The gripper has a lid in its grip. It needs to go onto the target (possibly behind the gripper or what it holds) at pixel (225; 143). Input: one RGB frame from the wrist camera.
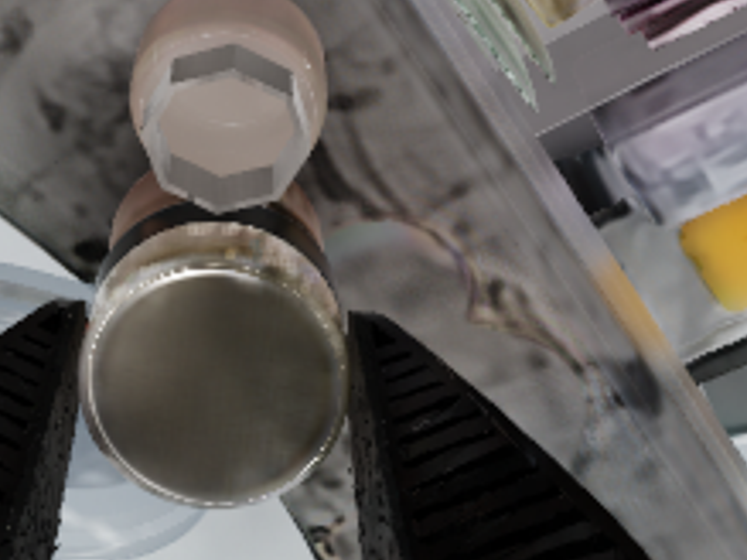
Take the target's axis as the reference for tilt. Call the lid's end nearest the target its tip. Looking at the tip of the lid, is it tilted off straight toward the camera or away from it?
Away

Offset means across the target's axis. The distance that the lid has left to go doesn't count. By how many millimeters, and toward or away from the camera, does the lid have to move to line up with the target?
2 mm toward the camera.

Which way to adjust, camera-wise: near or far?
Near.
